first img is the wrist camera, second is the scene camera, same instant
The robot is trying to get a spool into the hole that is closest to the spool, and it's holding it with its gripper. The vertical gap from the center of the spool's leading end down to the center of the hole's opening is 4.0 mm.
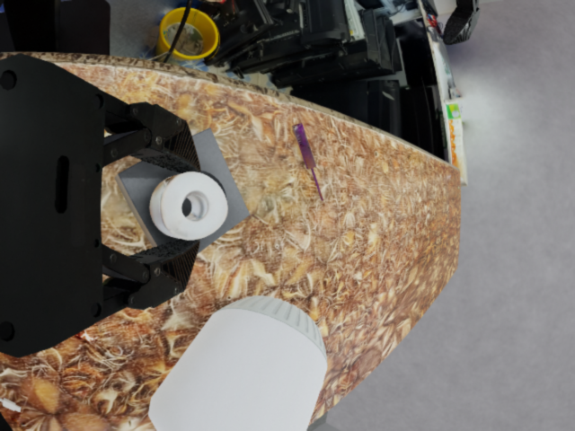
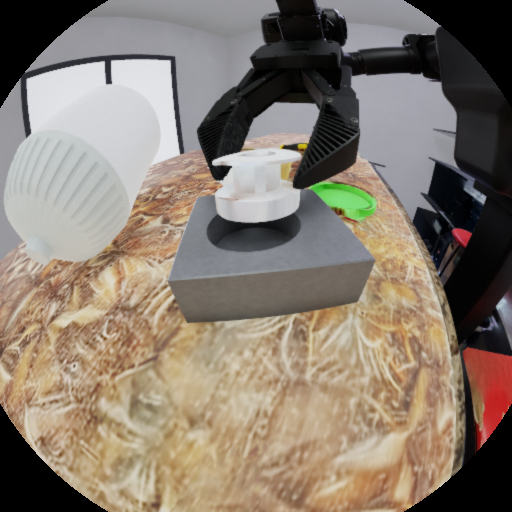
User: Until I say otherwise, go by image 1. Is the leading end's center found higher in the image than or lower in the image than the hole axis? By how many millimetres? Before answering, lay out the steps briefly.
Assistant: Leading end at (181, 207), hole at (199, 200)
Gap along the axis ≈ 4.0 mm
Pushed straight in, it lands at (179, 207)
Its miss has a component of 6.4 px toward the bottom of the picture
Scale that way ≈ 1.18 px/mm
Offset = 6.4 / 1.18 = 5.4 mm
=> 5.4 mm lower

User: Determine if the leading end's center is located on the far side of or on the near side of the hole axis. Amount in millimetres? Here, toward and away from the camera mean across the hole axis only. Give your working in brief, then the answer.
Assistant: Image 1: leading end at (181, 207), hole at (199, 200)
Image 2: leading end at (256, 202), hole at (252, 222)
Let g be the gap along the axis, d the offset away from image 1's camera, and s the offset downward in image 1
s ≈ 5.4 mm
In image 1 it looks -15.6 mm out along the axis: 0.41 g + 0.91 d - 0.03 s = -15.6
In image 2 it looks 12.7 mm out along the axis: 0.88 g - 0.43 d + 0.21 s = 12.7
Solving: g = 4.0 mm, d = -18.8 mm
=> 18.8 mm to the near side

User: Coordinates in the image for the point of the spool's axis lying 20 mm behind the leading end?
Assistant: (190, 207)

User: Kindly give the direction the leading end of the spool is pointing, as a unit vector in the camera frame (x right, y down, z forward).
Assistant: [-0.68, -0.03, 0.73]

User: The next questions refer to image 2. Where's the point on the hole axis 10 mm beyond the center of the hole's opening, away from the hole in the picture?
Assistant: (251, 206)

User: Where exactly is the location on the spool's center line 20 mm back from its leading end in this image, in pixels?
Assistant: (255, 171)

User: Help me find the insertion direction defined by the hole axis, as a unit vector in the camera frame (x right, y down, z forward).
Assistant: [0.03, 0.79, 0.61]

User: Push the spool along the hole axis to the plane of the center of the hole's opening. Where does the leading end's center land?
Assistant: (256, 208)
